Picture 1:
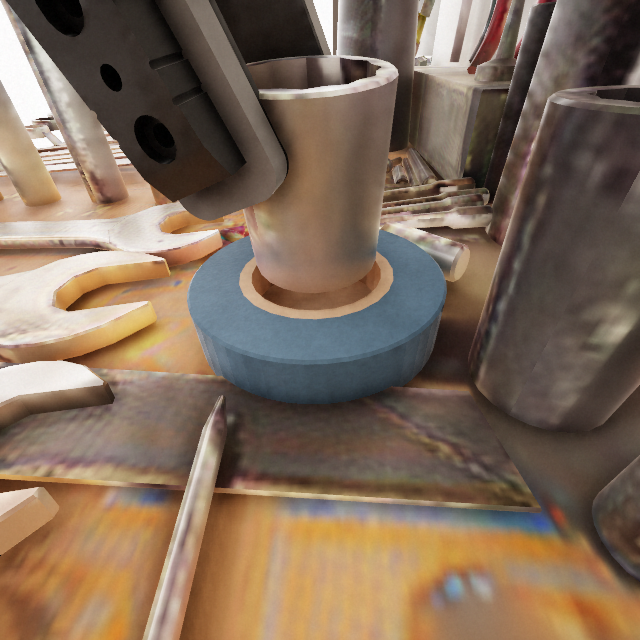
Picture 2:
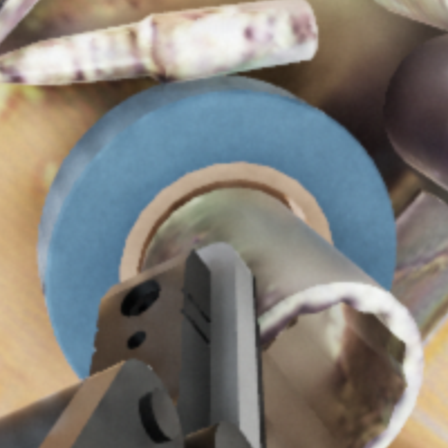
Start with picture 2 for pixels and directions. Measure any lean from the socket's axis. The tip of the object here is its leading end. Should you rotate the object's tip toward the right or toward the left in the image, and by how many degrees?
Toward the right, 5°
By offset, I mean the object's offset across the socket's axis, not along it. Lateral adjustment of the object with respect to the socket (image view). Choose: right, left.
Right
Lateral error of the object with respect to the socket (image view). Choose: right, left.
Left
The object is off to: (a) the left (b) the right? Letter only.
a
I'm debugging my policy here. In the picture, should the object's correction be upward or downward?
Downward
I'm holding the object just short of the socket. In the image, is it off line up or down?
up
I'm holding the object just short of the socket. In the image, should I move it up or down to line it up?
down
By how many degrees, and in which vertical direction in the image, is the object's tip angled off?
5° up
